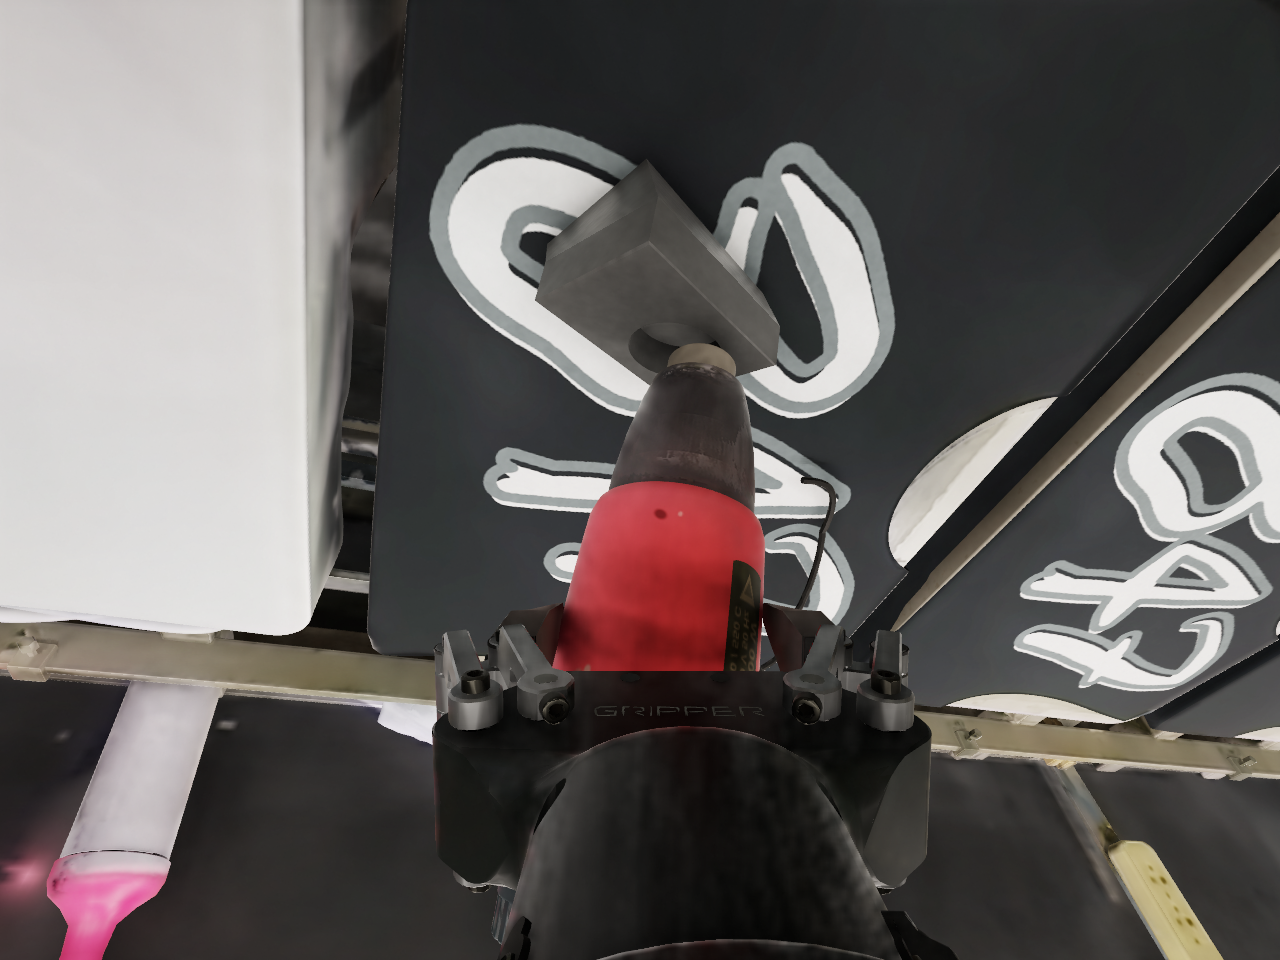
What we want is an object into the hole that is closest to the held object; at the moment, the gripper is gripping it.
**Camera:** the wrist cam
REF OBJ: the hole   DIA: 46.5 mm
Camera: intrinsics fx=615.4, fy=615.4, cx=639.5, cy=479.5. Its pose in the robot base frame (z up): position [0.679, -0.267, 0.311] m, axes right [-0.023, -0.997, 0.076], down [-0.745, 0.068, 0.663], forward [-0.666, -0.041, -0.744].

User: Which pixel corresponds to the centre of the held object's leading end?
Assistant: (702, 365)

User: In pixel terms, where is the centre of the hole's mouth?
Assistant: (674, 352)

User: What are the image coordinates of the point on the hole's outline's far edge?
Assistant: (671, 377)

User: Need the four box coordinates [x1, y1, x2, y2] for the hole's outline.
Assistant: [628, 322, 722, 378]

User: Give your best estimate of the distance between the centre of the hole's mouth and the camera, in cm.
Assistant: 30.8 cm

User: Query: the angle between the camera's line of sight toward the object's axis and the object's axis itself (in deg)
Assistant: 51°

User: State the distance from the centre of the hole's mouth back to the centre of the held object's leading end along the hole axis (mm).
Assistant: 10.1 mm

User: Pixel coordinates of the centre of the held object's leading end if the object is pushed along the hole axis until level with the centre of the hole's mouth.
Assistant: (704, 347)

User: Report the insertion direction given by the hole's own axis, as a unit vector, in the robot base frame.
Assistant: [0.44, -0.24, -0.87]

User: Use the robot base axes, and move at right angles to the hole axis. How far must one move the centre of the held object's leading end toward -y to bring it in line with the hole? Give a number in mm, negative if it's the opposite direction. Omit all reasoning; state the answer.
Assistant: -13.4

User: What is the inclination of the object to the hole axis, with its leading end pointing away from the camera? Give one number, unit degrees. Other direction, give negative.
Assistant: +7

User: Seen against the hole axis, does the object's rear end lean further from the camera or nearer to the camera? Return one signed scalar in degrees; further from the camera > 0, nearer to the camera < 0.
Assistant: -7

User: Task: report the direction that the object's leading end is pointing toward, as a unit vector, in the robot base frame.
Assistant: [0.33, -0.25, -0.91]

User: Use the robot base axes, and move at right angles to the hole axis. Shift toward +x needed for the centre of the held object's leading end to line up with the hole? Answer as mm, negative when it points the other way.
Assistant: -5.4

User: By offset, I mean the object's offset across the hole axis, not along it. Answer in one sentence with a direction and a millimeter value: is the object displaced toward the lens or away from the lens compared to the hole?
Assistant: It is displaced 7.8 mm toward the lens.

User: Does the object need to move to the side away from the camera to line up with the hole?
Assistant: Yes

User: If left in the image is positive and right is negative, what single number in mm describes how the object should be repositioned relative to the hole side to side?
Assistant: +13.8 mm

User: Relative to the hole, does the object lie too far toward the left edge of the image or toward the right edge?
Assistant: It lies too far toward the right edge.

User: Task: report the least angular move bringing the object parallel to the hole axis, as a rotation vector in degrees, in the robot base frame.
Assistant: [0, -7, 2]

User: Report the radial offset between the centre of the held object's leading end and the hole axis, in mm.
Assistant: 15.9 mm
